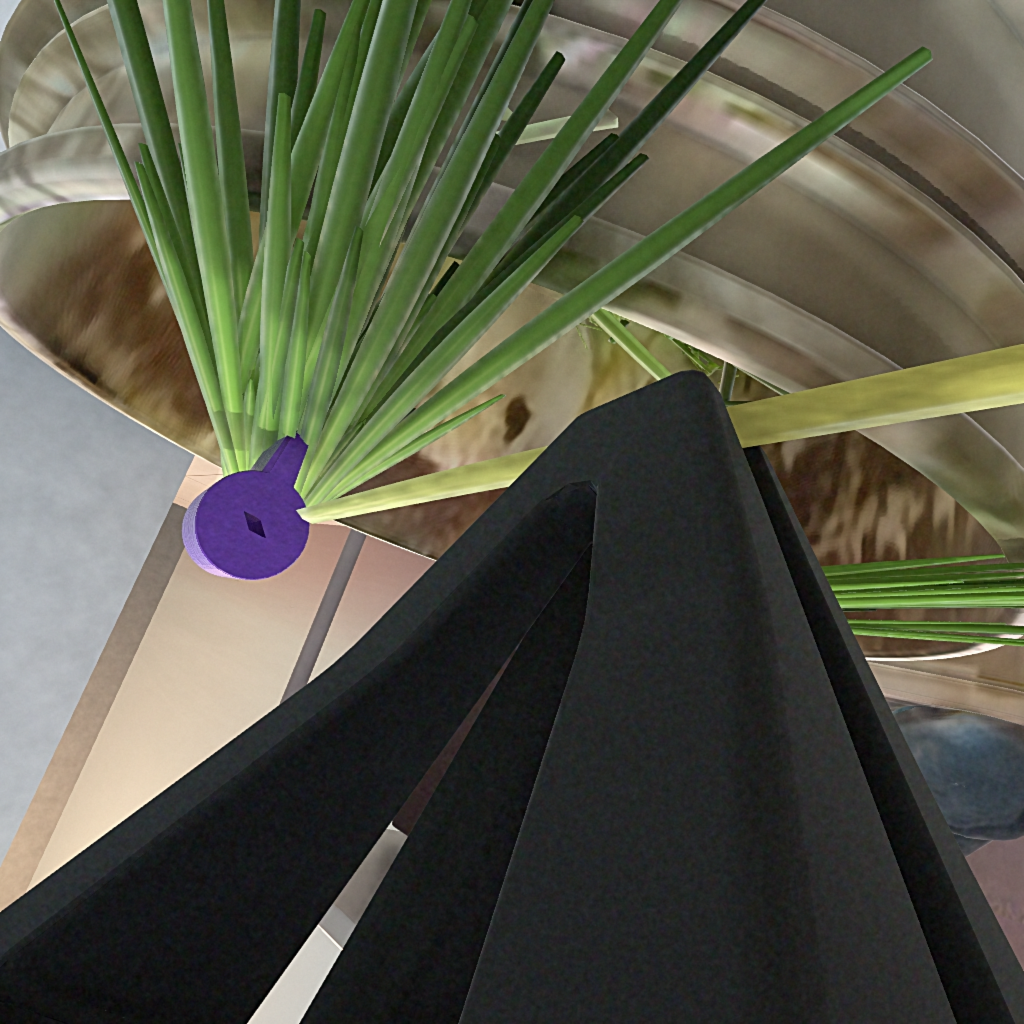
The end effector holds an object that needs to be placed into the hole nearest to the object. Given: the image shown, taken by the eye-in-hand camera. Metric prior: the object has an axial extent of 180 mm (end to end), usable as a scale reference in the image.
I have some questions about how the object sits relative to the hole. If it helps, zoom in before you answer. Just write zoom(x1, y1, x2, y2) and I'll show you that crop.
zoom(220, 420, 410, 610)
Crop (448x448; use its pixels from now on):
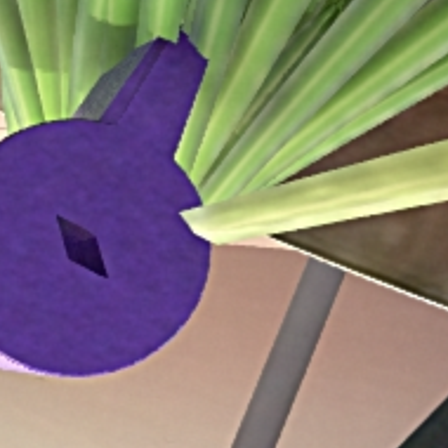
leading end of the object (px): (194, 229)
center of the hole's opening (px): (81, 246)
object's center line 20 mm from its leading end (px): (308, 208)
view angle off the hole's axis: 10°
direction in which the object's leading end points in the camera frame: [-0.63, 0.08, 0.77]
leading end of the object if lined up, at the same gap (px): (154, 228)
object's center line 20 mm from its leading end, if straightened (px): (261, 213)
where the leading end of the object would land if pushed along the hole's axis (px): (115, 247)
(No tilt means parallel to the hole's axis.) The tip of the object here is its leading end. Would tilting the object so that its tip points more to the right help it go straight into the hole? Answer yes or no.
yes
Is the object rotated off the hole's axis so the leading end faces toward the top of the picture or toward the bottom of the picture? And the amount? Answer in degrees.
1° down
